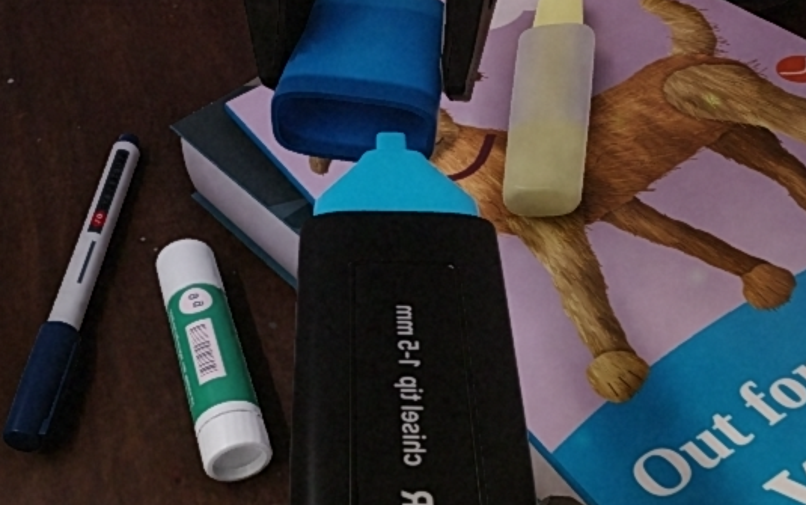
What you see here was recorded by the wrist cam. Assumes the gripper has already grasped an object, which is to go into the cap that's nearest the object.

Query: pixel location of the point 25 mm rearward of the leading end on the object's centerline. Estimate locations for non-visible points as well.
(396, 245)
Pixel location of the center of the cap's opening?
(351, 130)
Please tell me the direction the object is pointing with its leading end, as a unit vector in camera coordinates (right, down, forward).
[0.01, -0.75, 0.66]
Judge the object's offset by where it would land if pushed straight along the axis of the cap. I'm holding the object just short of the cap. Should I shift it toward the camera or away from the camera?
I should shift it away from the camera.
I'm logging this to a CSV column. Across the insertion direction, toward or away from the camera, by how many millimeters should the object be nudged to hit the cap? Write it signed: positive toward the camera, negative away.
-1.9
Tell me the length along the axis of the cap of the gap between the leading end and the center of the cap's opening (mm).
1.2 mm
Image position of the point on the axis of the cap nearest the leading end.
(350, 135)
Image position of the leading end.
(390, 135)
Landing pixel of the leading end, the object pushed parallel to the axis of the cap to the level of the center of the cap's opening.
(391, 130)
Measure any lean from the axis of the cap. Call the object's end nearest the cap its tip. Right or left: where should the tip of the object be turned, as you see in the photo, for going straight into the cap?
right
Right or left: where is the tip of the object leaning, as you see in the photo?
left
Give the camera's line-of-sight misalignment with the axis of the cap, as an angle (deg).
41 deg
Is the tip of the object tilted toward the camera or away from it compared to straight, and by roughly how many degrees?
Away from the camera, 5°
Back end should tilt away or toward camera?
away
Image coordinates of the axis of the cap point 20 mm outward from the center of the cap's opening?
(328, 218)
